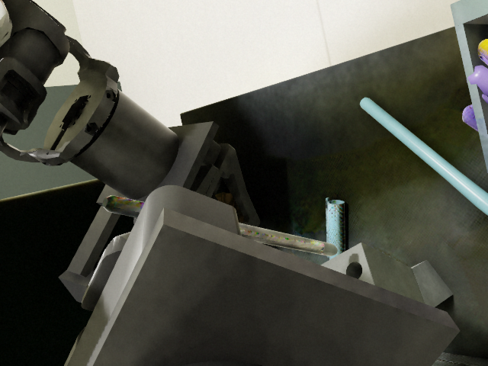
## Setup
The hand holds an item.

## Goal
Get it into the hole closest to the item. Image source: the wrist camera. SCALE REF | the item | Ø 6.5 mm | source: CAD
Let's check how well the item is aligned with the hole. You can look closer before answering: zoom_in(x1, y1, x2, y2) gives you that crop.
zoom_in(270, 220, 370, 320)
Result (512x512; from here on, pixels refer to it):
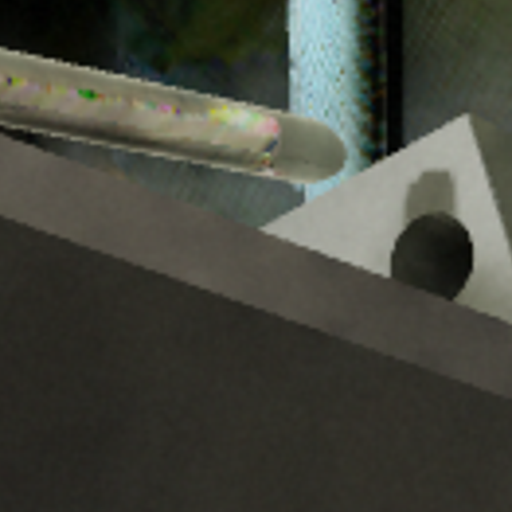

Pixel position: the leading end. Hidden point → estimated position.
(327, 155)

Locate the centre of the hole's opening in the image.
(431, 260)

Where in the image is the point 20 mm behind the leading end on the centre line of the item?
(205, 129)

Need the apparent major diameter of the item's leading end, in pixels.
55

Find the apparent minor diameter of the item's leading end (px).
45

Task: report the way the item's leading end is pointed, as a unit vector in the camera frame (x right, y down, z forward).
[0.70, 0.21, 0.68]

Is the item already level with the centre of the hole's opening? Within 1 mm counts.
No

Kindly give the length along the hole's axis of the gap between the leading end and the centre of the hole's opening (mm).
18.9

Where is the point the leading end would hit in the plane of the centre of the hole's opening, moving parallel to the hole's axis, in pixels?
(434, 205)

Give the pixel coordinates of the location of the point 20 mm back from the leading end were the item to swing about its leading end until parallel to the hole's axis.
(204, 96)

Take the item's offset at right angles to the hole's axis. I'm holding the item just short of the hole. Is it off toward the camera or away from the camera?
It's off away from the camera.

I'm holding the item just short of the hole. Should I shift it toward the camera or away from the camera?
I should shift it toward the camera.

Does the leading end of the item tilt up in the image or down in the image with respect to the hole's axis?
Up

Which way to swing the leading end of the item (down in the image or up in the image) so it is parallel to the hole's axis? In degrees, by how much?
8.1 deg down

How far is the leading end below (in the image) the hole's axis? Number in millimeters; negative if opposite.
-5.3

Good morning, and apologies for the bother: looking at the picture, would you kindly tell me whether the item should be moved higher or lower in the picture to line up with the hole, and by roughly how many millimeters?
Lower, by 5.3 mm

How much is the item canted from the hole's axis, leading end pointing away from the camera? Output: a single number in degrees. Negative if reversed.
4.7
